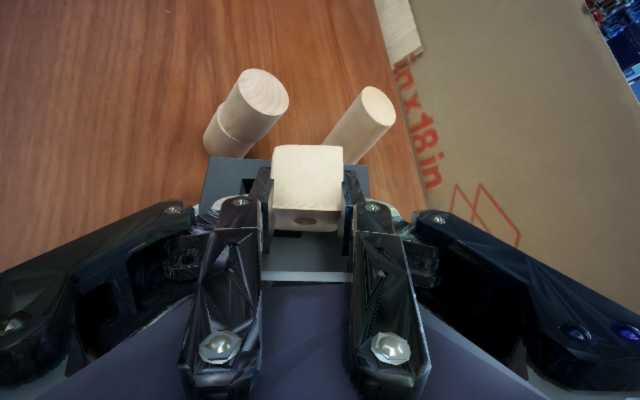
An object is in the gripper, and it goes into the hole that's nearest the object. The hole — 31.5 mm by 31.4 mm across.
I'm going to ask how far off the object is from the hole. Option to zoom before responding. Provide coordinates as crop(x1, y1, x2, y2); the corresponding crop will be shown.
crop(180, 110, 400, 330)
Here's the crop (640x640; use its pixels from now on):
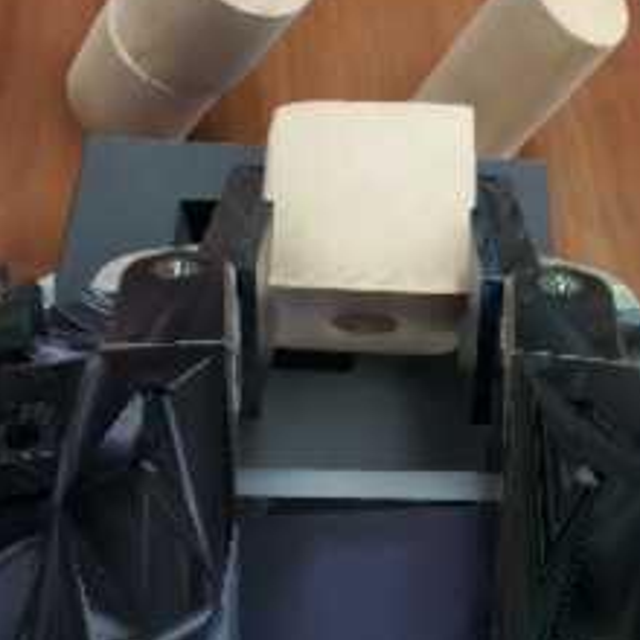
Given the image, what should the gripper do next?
Swing the object's back end 7.1° away from the camera, pivoting on its leading end. Shift the object 17.0 mm left. Then slide it straight in.
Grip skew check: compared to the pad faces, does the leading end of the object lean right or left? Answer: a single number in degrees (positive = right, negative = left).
0.0
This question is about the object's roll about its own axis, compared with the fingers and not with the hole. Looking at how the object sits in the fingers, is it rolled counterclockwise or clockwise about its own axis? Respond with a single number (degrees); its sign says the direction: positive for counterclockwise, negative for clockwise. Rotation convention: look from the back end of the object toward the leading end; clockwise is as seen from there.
-0.6
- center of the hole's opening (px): (263, 280)
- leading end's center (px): (366, 268)
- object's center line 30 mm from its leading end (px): (370, 189)
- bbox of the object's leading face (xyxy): [271, 184, 454, 356]
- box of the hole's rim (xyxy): [153, 195, 362, 372]
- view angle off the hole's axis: 27.6°
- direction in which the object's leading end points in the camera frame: [-0.06, 0.36, 0.93]
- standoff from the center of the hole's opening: 2.7 mm
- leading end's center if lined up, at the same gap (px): (261, 272)
